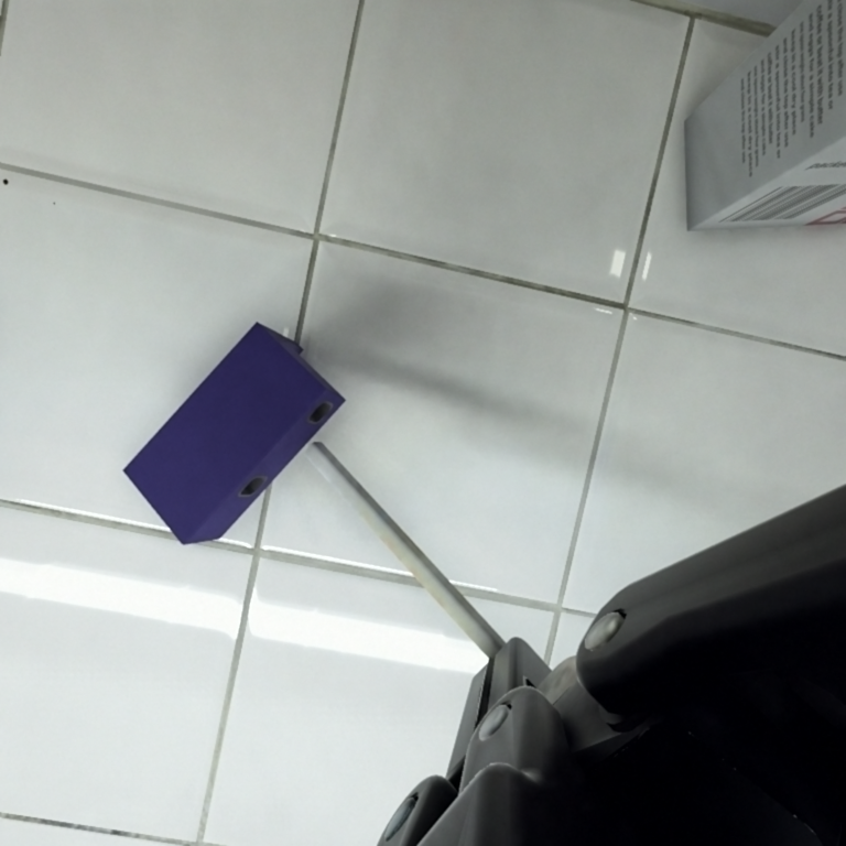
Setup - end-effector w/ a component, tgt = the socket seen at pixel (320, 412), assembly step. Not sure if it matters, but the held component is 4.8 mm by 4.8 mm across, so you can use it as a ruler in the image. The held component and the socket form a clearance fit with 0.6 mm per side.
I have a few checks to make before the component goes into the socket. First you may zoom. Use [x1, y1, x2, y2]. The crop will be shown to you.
[250, 390, 380, 520]
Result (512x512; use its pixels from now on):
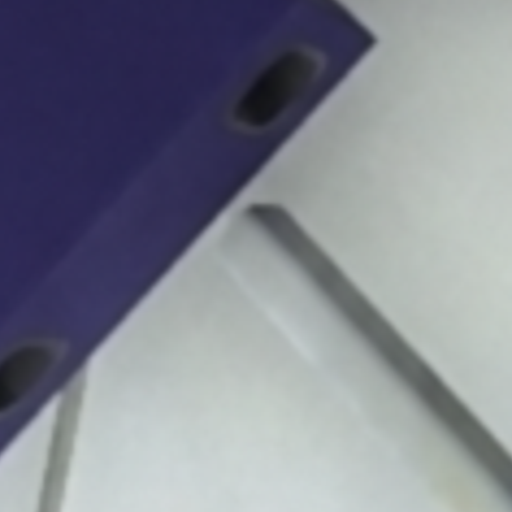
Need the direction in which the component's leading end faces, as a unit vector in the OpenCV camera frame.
[-0.69, -0.64, 0.35]
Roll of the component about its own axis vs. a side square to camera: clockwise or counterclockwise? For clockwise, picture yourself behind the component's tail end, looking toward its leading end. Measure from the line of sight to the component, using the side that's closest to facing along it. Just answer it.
Counterclockwise
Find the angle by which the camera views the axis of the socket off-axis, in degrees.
65.7
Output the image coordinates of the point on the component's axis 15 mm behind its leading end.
(386, 381)
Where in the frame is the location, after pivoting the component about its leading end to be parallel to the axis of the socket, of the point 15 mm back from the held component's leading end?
(397, 382)
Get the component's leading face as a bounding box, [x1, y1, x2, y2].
[206, 203, 289, 258]
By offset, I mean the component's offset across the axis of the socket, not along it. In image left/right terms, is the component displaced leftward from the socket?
Yes
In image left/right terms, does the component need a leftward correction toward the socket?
No
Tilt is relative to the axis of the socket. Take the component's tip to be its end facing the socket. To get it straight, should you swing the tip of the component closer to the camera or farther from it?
closer
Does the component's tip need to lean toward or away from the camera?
It needs to lean toward the camera.
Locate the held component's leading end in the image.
(249, 230)
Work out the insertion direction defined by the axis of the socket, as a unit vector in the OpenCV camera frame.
[-0.71, -0.66, 0.24]
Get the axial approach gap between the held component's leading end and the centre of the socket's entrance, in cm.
0.27
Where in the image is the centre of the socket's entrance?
(276, 89)
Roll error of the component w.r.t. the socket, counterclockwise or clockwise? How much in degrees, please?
Hard to tell from this view: probably between 8.0° clockwise and 20.0° counterclockwise. I'd look again from closer, or from another side.
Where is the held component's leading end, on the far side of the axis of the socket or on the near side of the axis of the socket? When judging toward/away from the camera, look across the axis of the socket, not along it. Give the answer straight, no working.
Far side
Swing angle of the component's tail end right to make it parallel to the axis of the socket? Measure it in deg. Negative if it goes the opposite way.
1.4
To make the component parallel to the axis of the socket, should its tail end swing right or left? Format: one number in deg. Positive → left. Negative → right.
-1.4
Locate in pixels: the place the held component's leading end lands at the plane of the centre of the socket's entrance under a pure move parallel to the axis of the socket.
(223, 204)
